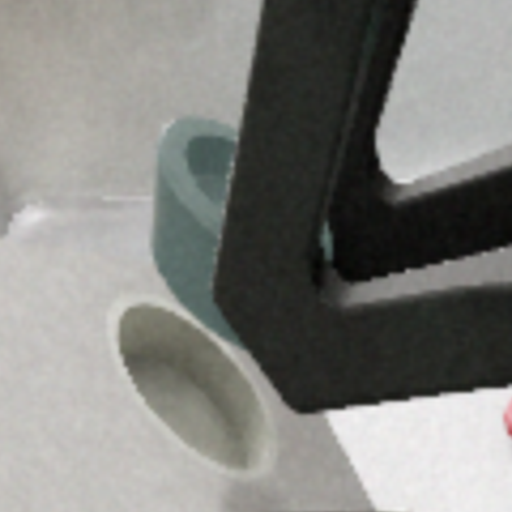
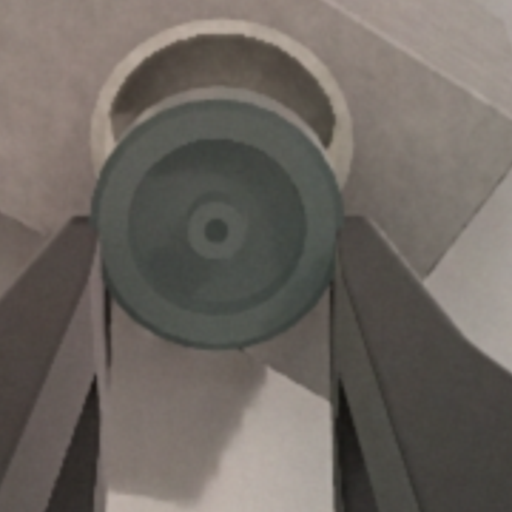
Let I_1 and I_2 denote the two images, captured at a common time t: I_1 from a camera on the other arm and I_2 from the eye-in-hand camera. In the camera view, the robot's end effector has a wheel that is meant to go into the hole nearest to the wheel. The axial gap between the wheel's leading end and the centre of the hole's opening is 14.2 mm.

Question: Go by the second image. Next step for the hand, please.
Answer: Tilt the wheel's tail end 15 degrees farther from the camera, pivoting on its leading end. Then push it straight in.

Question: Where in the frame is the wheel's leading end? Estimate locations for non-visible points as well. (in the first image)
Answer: [235, 293]

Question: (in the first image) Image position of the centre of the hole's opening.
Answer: [197, 388]

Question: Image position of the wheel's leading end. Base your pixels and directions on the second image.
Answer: [218, 206]

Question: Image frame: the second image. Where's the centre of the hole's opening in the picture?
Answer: [221, 144]

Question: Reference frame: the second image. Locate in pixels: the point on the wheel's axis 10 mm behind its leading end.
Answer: [216, 226]

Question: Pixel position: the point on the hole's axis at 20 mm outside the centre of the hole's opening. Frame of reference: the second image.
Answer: [217, 234]

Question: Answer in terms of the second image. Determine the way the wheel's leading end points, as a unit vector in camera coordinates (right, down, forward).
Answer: [0.02, -0.20, 0.98]

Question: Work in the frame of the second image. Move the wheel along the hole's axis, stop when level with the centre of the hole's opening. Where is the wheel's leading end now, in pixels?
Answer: [221, 143]

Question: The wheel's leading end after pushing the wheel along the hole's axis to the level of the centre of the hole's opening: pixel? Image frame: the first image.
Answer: [197, 388]
